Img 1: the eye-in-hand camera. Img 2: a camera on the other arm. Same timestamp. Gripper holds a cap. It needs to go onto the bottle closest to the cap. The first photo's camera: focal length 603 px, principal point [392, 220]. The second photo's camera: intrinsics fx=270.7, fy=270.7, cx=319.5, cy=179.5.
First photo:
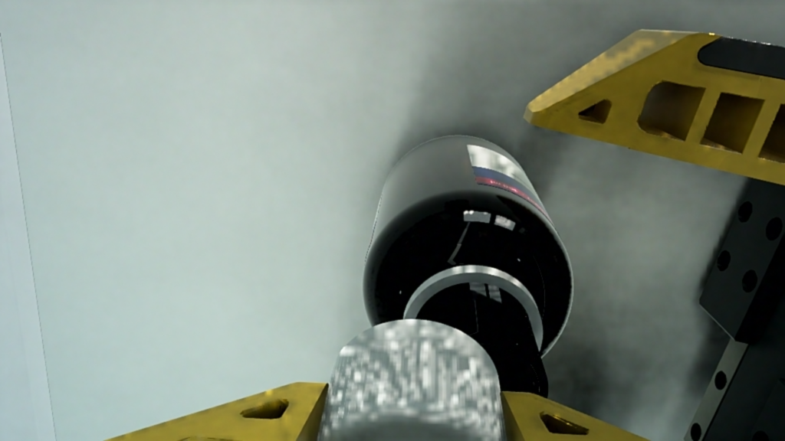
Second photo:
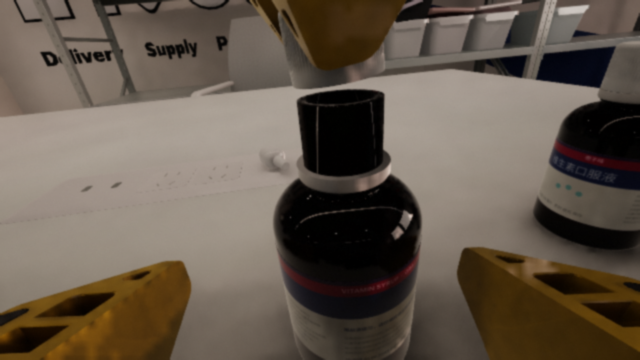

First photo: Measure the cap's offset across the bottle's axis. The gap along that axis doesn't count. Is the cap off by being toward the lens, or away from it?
Toward the lens, 3.8 mm.
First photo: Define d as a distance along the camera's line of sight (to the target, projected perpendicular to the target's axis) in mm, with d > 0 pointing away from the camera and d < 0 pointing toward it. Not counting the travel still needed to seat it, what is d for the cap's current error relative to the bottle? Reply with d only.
-3.8
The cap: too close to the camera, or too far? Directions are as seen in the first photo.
Too close
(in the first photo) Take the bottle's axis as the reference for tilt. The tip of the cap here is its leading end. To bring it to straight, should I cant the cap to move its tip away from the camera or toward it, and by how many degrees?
Tip away from the camera, 6°
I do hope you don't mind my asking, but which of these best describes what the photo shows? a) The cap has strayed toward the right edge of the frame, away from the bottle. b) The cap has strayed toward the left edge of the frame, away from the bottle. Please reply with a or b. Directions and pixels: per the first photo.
b
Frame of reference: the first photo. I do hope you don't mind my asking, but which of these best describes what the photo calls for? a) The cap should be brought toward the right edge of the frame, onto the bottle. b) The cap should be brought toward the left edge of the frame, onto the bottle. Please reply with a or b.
a
